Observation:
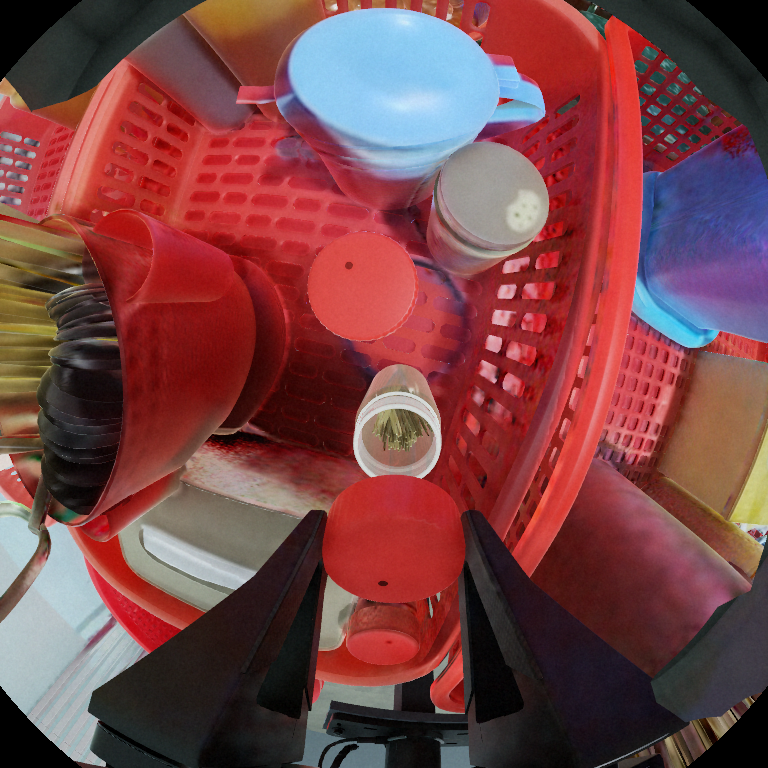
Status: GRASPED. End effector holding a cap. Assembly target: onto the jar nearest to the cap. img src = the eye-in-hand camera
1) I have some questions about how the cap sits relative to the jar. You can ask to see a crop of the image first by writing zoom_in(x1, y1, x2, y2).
zoom_in(240, 360, 520, 640)
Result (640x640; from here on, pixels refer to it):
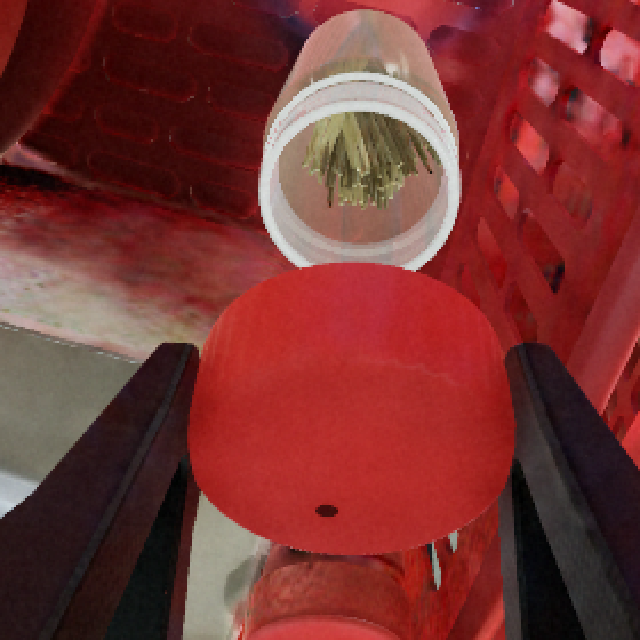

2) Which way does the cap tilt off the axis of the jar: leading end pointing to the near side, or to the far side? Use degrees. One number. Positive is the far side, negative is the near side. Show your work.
If it were straight, the cap would be seen about 35° from end-on
It's seen about 44° from end-on
Its rear end leans 44 - 35 = 9° to the far side, so its leading end points to the near side
Answer: -9

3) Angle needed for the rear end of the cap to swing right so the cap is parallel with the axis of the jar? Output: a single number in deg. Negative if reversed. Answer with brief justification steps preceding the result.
Leading end at [352, 382]
10 mm back along its center line: [351, 434]
If it were straight, that would be at [350, 425]
The difference has a component of 1.7 px right
At about 7.75 px/mm, that's 1.7 / 7.75 = 0.2 mm
Its rear end leans asin(0.2 / 10) = 1° that way, so its leading end points left
Answer: -1

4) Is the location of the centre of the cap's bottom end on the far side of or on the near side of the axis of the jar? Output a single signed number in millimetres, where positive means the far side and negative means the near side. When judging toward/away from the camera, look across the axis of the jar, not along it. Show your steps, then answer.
Leading end at [352, 382], jar at [359, 198]
Gap along the axis ≈ 32.0 mm
Pushed straight on, it lands at [357, 280]
Its miss has a component of 81.4 px to the far side
Scale that way ≈ 5.2 px/mm
Offset = 81.4 / 5.2 = 15.7 mm
Answer: 15.7
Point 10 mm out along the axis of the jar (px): [357, 221]
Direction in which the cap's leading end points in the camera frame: [0.04, -0.34, 0.94]
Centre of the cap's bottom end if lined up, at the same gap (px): [354, 286]
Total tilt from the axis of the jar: 9 deg
